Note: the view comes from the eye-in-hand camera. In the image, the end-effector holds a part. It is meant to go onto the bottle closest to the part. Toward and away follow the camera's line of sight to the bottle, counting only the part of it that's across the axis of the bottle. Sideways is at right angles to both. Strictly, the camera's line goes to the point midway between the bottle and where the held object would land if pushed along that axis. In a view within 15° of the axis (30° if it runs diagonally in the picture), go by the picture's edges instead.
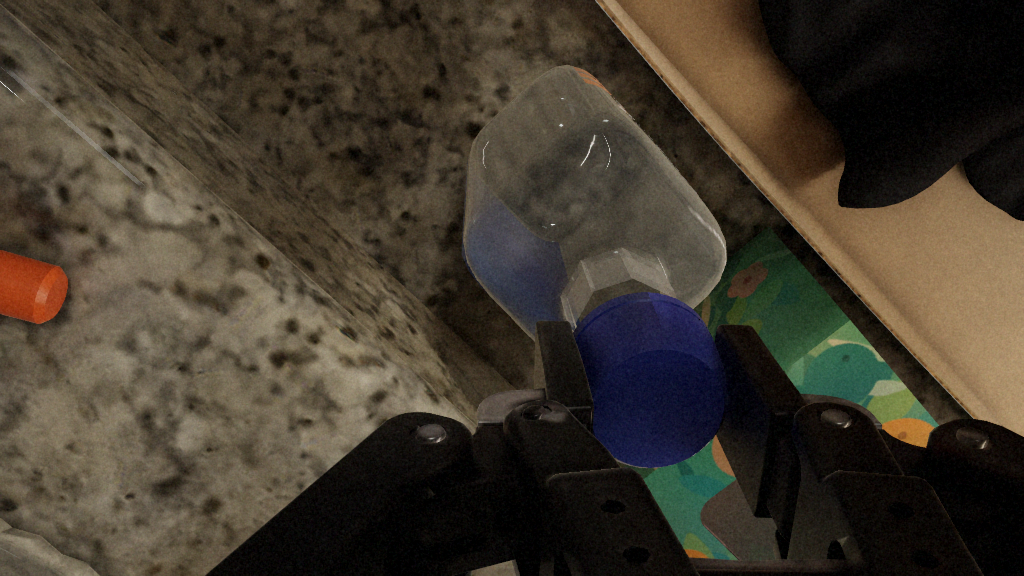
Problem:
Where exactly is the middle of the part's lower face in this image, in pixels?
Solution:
x=637, y=360
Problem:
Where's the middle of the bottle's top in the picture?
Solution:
x=626, y=328
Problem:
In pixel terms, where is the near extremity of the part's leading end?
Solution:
x=611, y=295
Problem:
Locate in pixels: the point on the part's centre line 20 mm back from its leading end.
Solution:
x=656, y=406
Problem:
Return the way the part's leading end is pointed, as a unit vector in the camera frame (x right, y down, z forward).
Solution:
[-0.03, -0.35, 0.94]
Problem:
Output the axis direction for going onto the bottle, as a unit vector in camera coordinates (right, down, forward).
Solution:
[-0.04, -0.36, 0.93]
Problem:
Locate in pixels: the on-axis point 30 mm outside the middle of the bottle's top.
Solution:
x=653, y=393
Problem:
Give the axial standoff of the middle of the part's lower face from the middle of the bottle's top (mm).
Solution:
8.9 mm
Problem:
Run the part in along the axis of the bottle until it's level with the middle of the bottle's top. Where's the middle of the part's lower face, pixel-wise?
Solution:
x=630, y=342
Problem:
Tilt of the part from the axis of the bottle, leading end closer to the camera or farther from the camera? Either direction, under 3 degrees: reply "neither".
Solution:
neither
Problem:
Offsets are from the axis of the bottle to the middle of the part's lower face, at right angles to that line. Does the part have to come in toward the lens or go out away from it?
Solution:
in
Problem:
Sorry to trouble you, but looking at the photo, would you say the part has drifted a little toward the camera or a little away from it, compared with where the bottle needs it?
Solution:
away
